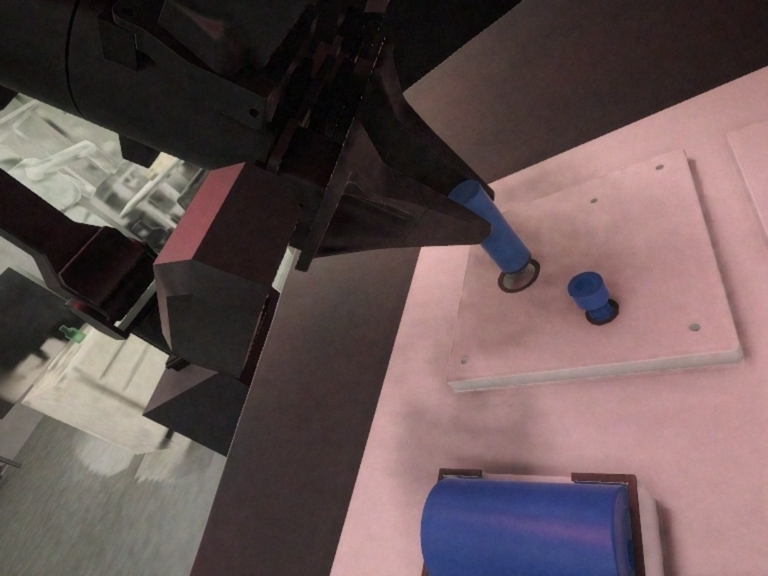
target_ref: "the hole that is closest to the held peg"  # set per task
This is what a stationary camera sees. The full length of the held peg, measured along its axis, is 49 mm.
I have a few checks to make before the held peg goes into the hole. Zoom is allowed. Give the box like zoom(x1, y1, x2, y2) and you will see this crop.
zoom(420, 160, 590, 330)
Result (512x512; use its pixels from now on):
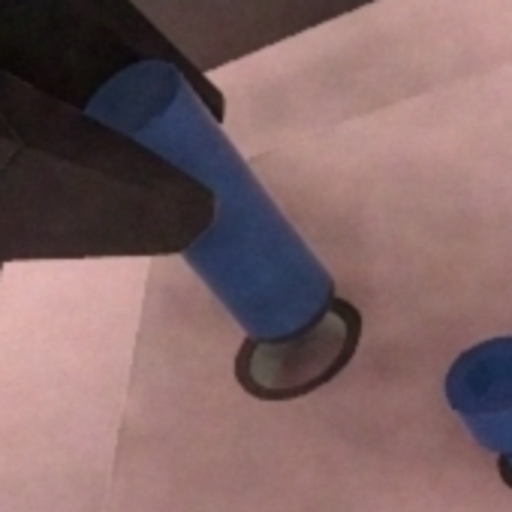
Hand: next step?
Swing the held peg's top 4 degrees away from the camera, pivoting on its lower end. Shift the held peg 3.0 mm left and 0.8 mm away from the camera. Then push it straight in.
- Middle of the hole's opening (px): (295, 347)
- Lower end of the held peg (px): (288, 305)
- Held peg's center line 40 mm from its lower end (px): (161, 144)
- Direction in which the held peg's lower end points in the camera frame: [0.63, 0.54, 0.56]
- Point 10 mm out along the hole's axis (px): (267, 309)
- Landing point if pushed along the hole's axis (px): (313, 339)
